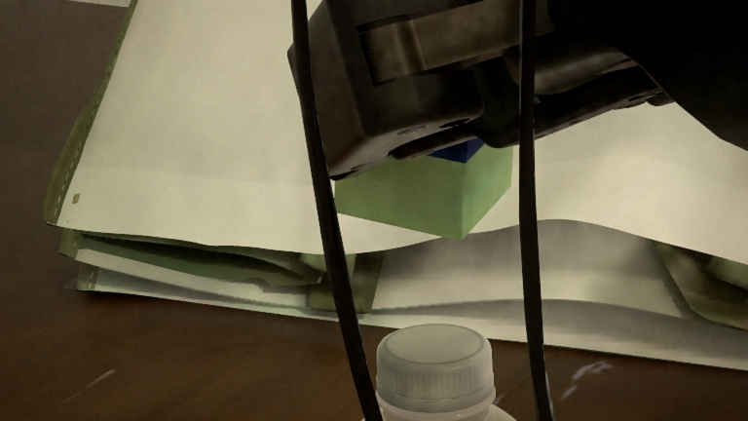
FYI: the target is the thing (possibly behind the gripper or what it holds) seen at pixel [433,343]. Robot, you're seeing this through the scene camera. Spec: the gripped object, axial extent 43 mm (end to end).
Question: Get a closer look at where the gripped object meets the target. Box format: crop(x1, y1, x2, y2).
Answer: crop(300, 71, 650, 421)
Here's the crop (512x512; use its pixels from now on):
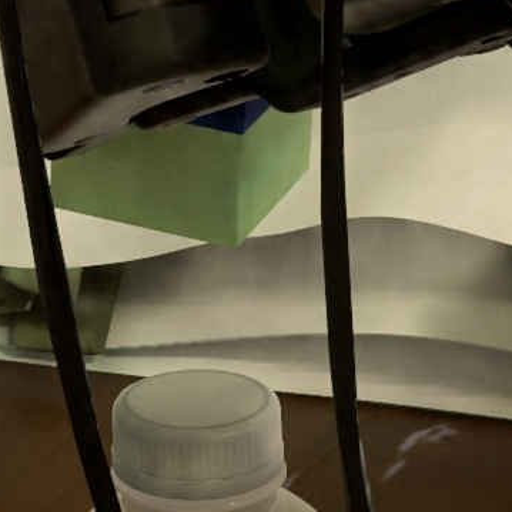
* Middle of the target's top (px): x=196, y=398
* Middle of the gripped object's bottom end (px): x=181, y=188
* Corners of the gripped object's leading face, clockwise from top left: x=48, y=207, x=130, y=131, x=309, y=170, x=236, y=250
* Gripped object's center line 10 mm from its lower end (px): x=183, y=131
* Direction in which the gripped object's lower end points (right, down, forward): [-0.03, 0.90, 0.44]
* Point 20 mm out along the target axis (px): x=192, y=285
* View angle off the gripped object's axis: 64 degrees
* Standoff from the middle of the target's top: 37.4 mm
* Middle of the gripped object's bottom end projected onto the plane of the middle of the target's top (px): x=188, y=402
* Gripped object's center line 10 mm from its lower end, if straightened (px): x=179, y=129
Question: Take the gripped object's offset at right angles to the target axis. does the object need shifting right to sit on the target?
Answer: yes
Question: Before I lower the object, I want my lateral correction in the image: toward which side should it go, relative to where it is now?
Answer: The right.
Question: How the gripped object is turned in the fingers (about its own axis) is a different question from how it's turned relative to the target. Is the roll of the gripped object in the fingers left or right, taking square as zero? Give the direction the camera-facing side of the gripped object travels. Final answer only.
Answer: Right
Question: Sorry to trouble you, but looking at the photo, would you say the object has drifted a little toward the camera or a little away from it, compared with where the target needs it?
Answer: toward
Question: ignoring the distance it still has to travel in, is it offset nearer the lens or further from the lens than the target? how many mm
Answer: nearer the lens, 1.7 mm
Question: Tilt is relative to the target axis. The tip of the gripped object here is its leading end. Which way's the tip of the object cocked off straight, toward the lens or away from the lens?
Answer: Away
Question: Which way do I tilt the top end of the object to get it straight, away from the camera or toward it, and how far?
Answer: Away from the camera, 6 degrees
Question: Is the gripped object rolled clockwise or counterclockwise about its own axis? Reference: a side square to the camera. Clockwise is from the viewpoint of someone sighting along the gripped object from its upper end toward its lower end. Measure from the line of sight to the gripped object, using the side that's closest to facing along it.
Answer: Clockwise
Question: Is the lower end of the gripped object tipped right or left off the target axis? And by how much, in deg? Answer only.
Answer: Left, 4 degrees
